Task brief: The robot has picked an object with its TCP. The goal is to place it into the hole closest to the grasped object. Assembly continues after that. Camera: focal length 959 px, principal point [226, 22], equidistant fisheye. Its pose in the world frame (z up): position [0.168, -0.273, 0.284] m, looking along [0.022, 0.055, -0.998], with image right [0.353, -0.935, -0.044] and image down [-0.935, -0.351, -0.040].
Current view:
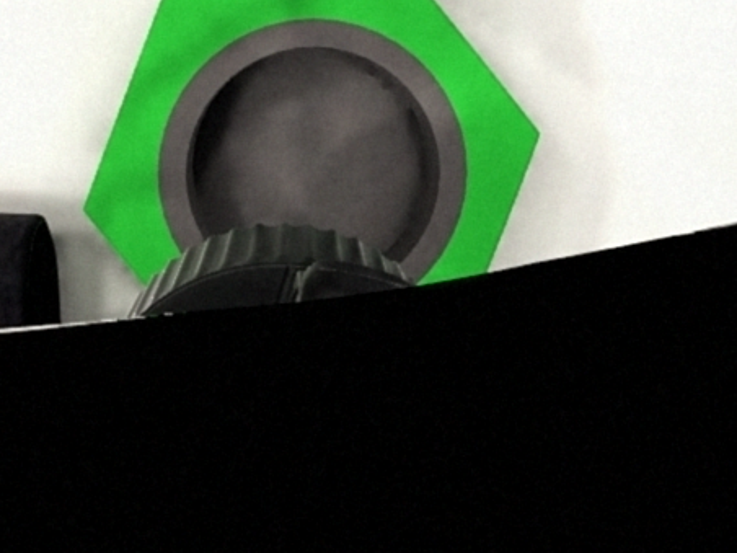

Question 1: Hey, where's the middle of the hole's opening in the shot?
[313, 174]
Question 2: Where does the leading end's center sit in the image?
[281, 376]
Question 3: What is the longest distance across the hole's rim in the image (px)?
254 px
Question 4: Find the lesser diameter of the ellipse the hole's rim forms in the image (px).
249 px
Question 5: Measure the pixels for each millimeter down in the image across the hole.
3.6
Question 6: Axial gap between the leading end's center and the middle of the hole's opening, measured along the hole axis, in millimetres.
Hard to tell from nearly end-on: probably 49 to 76 mm. A side view would settle it.
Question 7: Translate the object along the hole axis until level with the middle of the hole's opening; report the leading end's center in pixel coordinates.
[278, 294]
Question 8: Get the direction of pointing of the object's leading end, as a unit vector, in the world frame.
[0.16, 0.04, -0.99]
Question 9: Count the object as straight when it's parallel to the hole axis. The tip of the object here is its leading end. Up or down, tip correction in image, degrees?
Down 9°
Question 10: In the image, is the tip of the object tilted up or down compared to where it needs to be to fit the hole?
up
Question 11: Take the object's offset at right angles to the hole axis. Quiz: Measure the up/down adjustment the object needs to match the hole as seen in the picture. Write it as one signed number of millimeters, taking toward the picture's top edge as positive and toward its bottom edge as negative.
+34 mm
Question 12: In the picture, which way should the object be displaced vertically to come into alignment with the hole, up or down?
Up
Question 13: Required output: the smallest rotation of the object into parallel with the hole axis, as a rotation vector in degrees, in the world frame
[-2, 9, 0]
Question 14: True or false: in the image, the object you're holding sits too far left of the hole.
True
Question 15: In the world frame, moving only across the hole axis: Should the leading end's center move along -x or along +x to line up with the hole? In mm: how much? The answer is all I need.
+x, 35 mm
